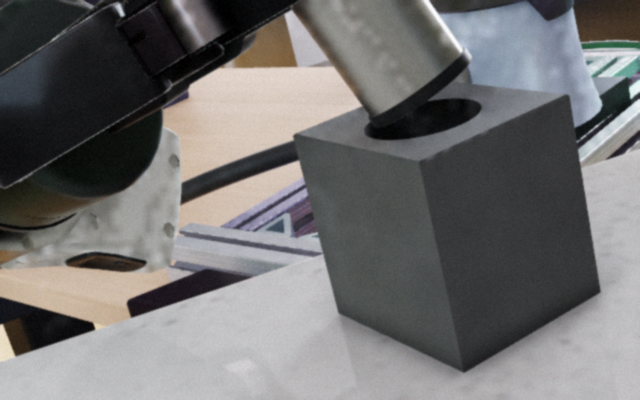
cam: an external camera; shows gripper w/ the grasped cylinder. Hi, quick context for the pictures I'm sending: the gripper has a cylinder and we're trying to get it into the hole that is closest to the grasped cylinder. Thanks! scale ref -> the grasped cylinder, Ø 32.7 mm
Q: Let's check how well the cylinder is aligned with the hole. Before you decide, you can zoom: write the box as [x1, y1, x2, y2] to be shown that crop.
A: [320, 0, 540, 220]
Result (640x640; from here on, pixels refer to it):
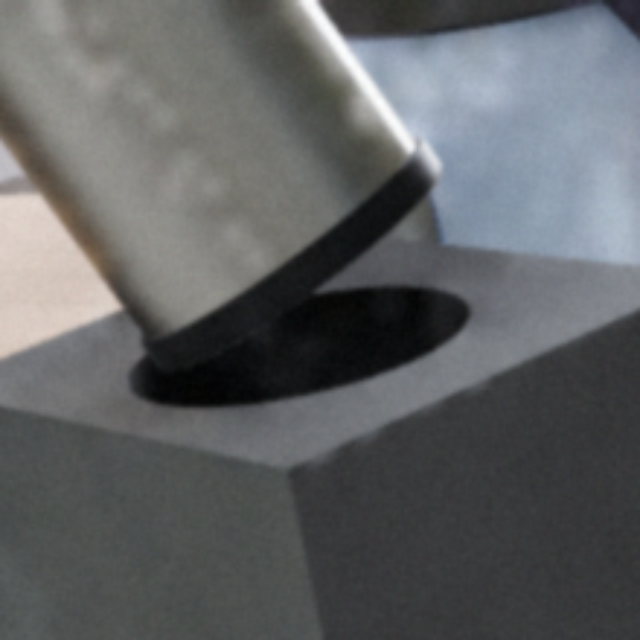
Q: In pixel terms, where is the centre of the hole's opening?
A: x=296, y=344
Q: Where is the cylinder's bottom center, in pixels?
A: x=301, y=270
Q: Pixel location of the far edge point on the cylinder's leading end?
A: x=300, y=241
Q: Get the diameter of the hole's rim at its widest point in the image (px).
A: 350 px
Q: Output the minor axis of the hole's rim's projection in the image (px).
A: 98 px
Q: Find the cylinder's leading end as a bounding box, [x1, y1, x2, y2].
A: [161, 166, 445, 374]
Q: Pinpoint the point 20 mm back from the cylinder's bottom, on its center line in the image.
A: x=177, y=99
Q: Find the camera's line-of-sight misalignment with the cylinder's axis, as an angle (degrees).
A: 82 deg
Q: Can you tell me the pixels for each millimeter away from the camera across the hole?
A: 2.9
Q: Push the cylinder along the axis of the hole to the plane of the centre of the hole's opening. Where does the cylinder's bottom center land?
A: x=316, y=345
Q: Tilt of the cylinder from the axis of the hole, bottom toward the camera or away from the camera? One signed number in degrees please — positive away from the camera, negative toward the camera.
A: -6
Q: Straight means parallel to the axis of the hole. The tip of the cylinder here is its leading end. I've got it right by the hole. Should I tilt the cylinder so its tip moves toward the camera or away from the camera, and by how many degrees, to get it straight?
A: Tip away from the camera, 6°
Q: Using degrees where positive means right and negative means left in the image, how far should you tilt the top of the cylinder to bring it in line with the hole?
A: 24°
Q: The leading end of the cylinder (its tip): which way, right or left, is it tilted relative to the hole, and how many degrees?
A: Right, 24°
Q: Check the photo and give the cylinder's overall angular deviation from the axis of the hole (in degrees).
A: 24 deg
